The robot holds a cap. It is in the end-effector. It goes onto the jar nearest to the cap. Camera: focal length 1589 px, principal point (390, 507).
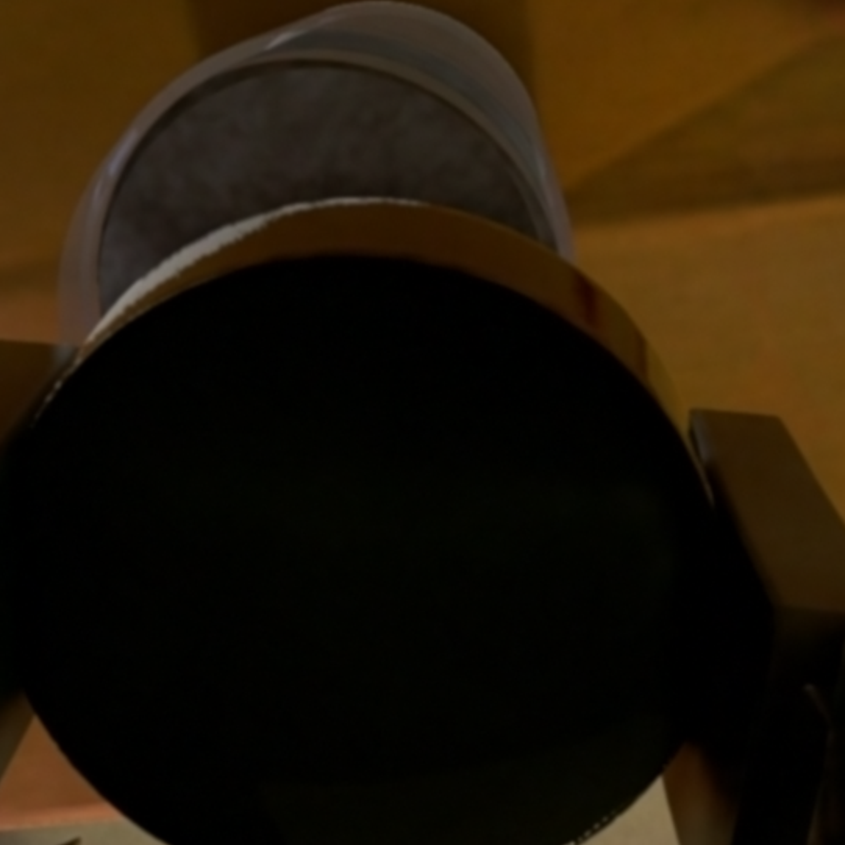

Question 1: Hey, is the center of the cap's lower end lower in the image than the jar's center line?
yes
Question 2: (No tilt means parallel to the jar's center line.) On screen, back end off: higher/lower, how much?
Lower, 6°
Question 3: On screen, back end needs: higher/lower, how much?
Higher, 6°
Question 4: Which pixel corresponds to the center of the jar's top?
(321, 301)
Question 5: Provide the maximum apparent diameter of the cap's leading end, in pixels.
661 px
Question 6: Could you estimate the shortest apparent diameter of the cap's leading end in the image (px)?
592 px
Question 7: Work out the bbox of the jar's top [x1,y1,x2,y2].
[98, 69, 547, 514]
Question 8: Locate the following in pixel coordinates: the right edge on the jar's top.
(548, 304)
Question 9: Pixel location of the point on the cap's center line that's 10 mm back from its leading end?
(359, 591)
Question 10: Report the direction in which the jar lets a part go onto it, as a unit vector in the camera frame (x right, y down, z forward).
[0.05, -0.33, 0.94]
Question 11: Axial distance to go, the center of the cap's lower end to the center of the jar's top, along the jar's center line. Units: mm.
Can't tell exactly when looking along the axis: about 22 to 36 mm. A look from the side would help.
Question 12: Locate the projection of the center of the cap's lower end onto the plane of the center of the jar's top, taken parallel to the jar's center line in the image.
(391, 415)
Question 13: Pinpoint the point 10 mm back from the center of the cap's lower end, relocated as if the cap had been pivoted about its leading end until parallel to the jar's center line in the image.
(361, 576)
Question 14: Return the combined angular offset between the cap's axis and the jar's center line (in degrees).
6 degrees
